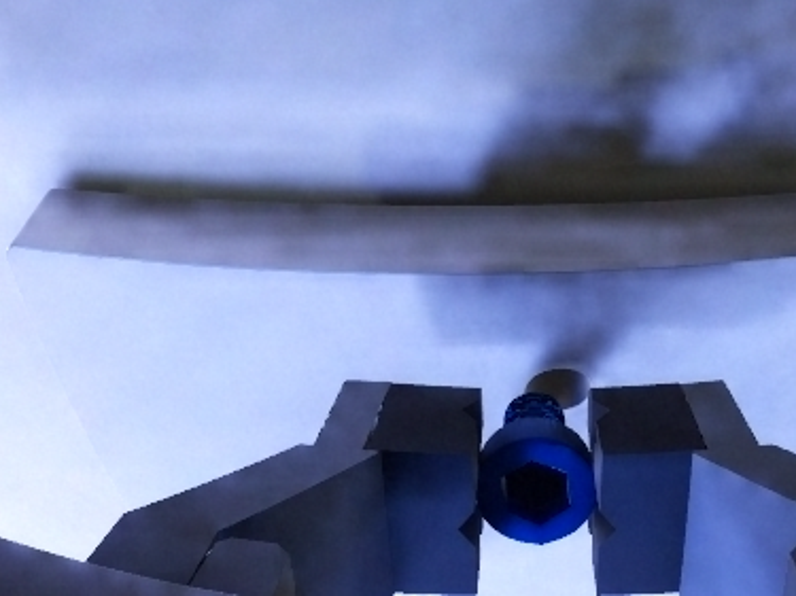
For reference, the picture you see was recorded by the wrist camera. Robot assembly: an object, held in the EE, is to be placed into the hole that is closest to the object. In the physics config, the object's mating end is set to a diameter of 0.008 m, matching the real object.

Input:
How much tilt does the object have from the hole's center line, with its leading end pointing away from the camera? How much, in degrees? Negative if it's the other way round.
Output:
35
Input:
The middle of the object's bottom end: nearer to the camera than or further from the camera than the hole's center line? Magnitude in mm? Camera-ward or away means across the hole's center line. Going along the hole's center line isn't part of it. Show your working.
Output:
Leading end at (534,418), hole at (558,390)
Gap along the axis ≈ 3.5 mm
Pushed straight in, it lands at (532,399)
Its miss has a component of 6.0 px further from the camera
Scale that way ≈ 4.51 px/mm
Offset = 6.0 / 4.51 = 1.3 mm
So: 1.3 mm further
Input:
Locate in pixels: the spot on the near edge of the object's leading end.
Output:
(531,390)
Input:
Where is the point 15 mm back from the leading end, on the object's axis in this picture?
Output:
(535,453)
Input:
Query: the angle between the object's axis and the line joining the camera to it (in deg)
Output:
17
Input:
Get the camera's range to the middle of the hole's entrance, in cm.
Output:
11.5 cm
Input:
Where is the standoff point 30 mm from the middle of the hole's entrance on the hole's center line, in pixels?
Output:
(583,580)
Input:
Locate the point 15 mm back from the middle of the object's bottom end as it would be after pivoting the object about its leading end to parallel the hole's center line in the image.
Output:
(542,509)
